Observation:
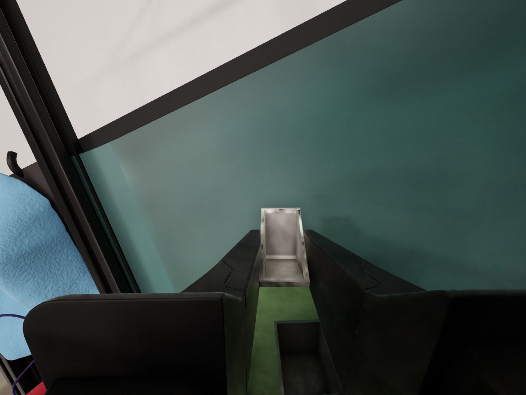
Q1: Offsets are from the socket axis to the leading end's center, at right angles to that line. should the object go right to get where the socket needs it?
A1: yes

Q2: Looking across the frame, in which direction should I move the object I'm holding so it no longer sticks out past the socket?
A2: To the right.

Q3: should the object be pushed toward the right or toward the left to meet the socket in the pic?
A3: toward the right

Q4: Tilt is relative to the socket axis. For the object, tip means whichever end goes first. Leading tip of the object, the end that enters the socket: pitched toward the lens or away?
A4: Toward the lens

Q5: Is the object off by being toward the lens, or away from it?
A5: Away from the lens, 15.0 mm.

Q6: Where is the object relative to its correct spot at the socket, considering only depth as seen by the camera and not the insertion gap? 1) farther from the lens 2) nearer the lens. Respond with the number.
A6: 1
